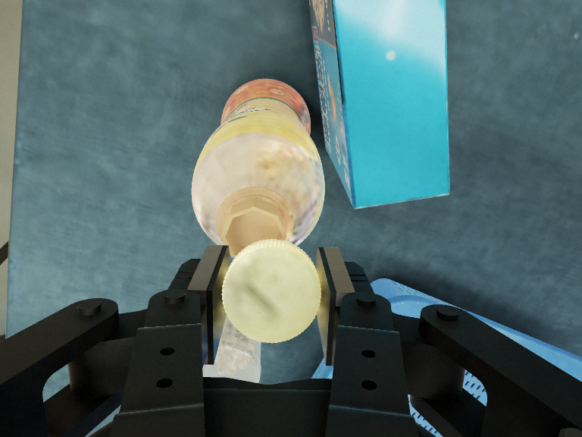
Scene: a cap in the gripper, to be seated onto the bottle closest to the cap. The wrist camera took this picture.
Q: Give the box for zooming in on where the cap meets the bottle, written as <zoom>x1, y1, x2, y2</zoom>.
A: <zoom>160, 190, 340, 370</zoom>
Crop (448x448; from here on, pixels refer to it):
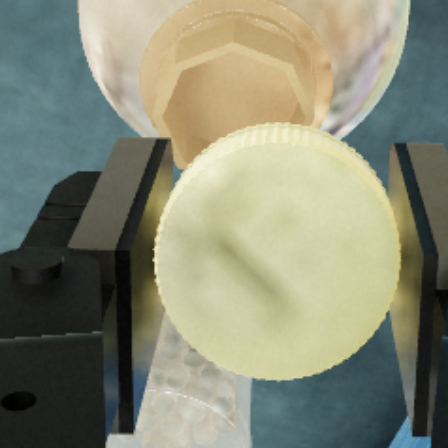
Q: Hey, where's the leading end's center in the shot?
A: (279,237)
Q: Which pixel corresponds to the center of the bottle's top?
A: (234,117)
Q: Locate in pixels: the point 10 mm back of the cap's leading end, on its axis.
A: (279,255)
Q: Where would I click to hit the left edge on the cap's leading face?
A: (162,236)
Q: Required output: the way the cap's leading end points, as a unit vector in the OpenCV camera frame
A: [-0.04, -0.07, 1.00]
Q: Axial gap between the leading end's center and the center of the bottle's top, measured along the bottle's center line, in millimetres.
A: 32 mm
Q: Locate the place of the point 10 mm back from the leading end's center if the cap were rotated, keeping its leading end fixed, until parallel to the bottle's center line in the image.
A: (280,281)
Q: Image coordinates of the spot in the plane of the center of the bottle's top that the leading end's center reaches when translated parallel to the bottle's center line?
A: (277,128)
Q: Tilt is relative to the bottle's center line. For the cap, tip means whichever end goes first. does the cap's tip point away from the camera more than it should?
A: yes
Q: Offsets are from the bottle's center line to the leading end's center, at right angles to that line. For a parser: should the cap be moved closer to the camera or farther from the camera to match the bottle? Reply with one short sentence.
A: It should be moved closer to the camera.
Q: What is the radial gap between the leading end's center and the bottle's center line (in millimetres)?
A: 7 mm
